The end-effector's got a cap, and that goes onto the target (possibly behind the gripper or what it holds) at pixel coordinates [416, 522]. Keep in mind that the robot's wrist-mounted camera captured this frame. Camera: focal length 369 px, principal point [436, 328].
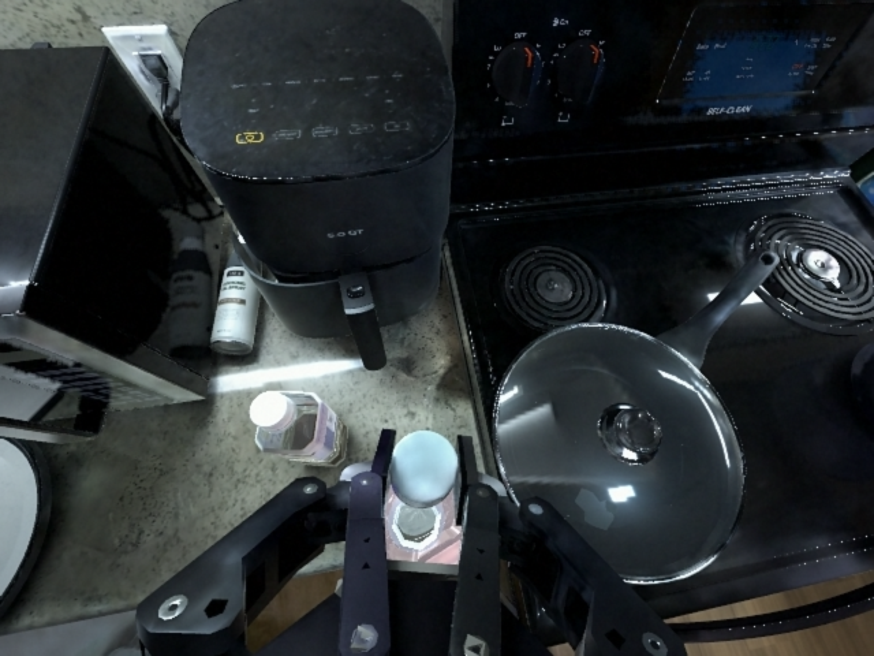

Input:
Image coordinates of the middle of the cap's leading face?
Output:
[422, 472]
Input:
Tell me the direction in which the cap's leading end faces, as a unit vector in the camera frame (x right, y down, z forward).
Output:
[-0.07, 0.48, 0.88]
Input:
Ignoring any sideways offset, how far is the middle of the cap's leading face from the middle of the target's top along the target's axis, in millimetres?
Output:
Can't tell exactly when looking along the axis: about 17 to 41 mm. A look from the side would settle it.
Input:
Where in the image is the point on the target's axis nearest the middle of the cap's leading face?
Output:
[416, 526]
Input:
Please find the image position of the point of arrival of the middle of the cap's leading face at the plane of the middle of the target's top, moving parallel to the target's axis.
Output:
[421, 476]
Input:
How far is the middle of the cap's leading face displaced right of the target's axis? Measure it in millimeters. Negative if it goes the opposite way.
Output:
2.3
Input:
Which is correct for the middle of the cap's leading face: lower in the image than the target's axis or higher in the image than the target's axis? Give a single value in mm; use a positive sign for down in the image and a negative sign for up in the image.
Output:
-23.2
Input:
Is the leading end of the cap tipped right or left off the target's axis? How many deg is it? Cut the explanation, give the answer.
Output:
1 degree left
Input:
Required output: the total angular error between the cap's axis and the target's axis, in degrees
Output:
4
